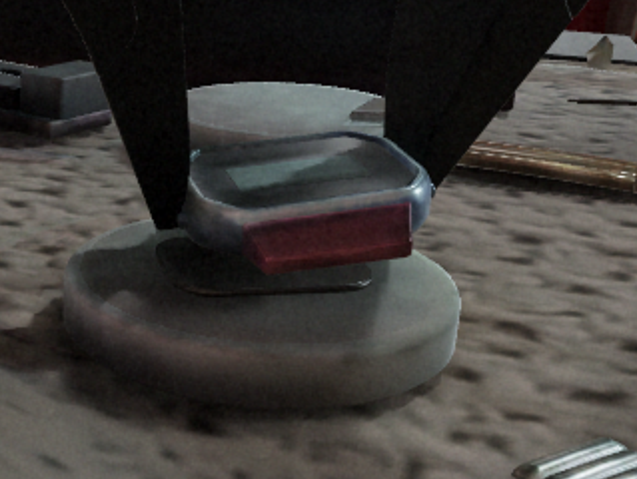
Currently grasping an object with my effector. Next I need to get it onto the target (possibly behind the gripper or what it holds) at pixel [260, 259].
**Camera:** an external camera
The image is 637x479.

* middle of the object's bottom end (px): (295, 214)
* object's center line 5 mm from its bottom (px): (296, 182)
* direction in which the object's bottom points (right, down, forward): [0.08, 0.90, 0.43]
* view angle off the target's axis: 70 degrees
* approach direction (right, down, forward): [0.00, 0.93, 0.36]
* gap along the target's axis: 5 mm
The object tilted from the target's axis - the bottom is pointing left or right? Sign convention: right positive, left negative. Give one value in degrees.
4
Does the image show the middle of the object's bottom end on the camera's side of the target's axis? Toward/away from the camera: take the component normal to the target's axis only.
no
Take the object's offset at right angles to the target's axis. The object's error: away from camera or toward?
Away from the camera.
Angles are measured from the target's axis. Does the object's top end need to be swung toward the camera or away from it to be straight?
The top end needs to be swung away from the camera.
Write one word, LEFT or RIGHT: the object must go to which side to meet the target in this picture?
LEFT
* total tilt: 7 degrees
